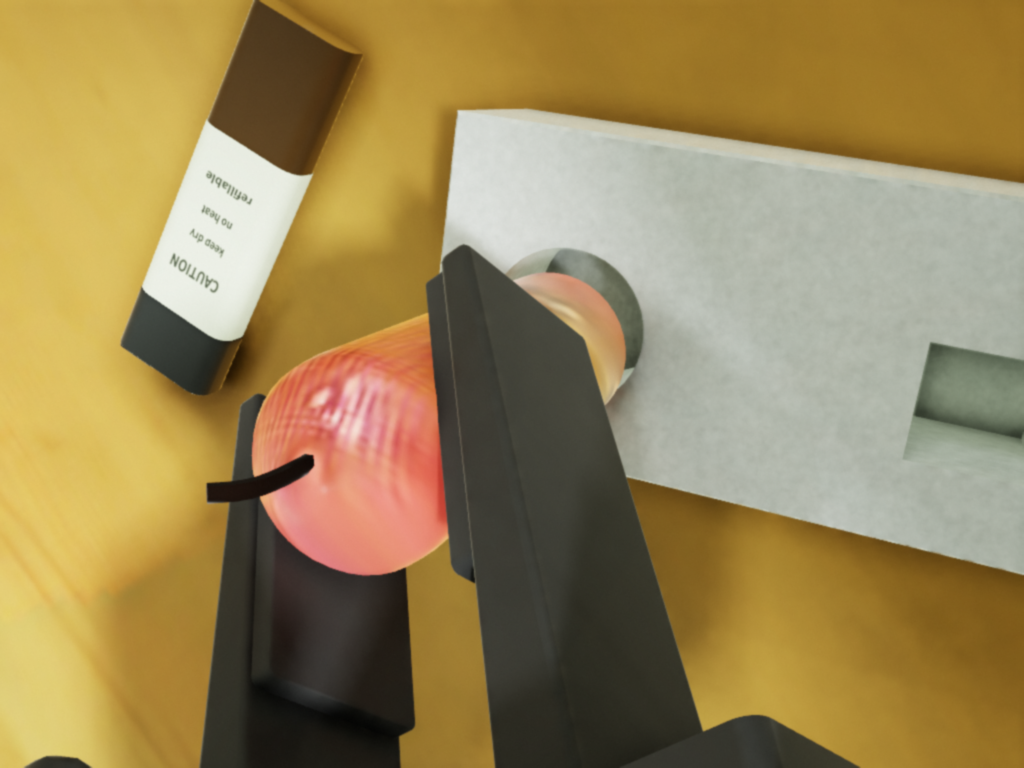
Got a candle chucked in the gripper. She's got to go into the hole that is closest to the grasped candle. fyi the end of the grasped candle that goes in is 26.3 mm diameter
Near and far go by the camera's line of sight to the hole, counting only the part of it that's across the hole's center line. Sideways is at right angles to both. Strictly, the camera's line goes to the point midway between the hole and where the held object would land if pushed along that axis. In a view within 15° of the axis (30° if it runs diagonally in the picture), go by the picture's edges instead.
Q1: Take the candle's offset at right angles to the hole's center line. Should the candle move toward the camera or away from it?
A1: toward
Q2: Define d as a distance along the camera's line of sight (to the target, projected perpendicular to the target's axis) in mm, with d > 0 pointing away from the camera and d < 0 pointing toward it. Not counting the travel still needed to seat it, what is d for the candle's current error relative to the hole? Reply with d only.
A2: 4
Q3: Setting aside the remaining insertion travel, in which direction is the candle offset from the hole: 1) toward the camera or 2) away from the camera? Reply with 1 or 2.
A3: 2
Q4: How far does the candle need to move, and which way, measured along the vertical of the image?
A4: 2 mm toward the top
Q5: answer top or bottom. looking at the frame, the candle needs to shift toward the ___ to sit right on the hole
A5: top
